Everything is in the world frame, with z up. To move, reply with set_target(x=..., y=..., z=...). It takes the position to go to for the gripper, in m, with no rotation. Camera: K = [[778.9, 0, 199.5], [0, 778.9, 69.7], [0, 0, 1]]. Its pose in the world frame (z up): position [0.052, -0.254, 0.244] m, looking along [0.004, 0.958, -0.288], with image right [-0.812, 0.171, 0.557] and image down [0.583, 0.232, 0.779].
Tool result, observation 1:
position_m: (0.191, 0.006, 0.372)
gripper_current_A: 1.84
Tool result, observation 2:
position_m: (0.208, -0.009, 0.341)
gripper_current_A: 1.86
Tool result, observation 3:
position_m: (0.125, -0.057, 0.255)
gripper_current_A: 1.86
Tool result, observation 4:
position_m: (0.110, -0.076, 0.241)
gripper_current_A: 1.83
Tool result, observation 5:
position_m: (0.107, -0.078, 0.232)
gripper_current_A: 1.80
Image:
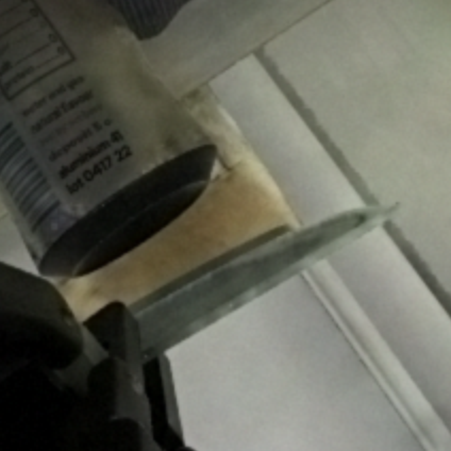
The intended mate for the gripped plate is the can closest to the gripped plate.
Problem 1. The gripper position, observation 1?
(0.191, 0.006, 0.372)
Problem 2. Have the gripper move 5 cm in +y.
set_target(x=0.107, y=-0.028, z=0.232)
